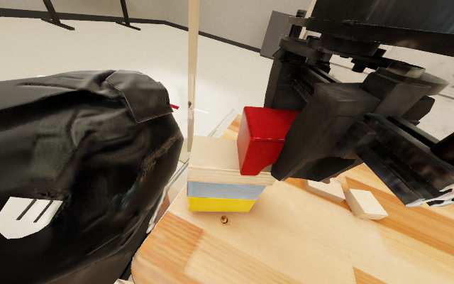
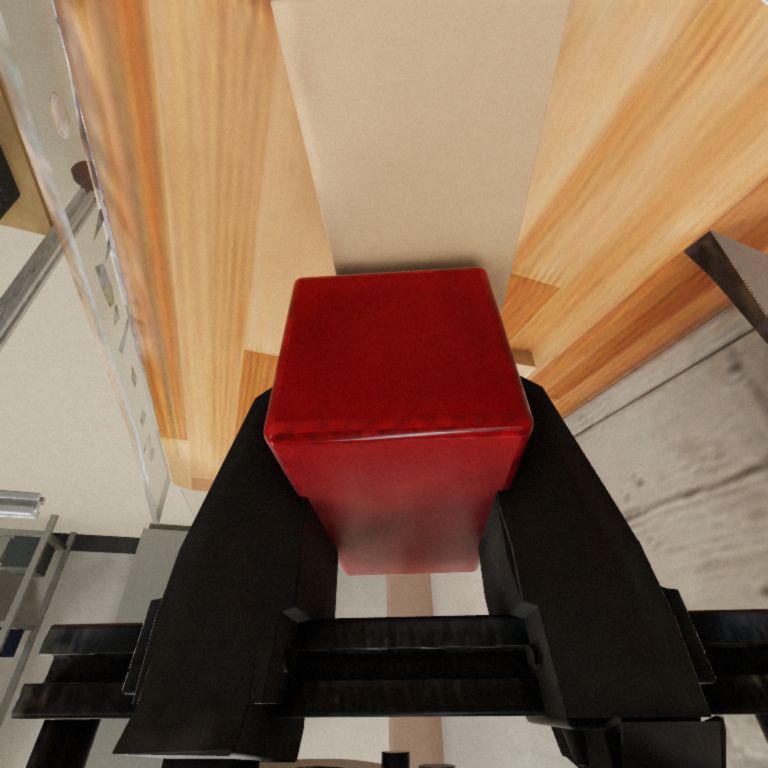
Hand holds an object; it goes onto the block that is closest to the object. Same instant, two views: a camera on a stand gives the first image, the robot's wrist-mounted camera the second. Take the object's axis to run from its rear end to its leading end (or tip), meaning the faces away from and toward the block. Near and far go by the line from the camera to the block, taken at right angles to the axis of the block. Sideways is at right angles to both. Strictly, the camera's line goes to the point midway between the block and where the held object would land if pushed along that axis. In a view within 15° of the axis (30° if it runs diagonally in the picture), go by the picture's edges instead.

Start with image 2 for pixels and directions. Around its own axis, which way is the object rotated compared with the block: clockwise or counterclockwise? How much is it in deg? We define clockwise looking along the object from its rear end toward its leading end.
1 deg clockwise
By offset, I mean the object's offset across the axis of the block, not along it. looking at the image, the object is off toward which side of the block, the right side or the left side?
the left side
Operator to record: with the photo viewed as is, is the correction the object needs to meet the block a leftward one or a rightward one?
Rightward
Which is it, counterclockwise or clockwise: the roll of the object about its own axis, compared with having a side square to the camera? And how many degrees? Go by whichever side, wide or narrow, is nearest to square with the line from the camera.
2 deg counterclockwise
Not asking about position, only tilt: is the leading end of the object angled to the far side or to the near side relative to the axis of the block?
far side
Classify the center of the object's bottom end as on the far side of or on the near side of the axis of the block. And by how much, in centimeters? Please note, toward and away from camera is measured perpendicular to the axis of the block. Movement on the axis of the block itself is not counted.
3.10 cm to the far side
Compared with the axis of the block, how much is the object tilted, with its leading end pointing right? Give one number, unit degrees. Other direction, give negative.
0
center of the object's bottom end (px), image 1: (281, 158)
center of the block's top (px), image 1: (234, 153)
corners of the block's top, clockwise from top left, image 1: (193, 134), (269, 143), (281, 173), (187, 166)
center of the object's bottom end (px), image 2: (398, 389)
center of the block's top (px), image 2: (423, 250)
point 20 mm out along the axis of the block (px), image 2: (434, 352)
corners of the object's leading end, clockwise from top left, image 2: (292, 273), (487, 259), (459, 456), (349, 460)
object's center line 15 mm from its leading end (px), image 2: (401, 451)
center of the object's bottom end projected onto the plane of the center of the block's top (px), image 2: (397, 370)
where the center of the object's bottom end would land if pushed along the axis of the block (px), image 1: (278, 163)
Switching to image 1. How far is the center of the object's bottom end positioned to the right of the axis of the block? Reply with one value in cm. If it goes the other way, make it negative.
2.96
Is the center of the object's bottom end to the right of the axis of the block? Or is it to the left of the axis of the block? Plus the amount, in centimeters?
2.96 cm right
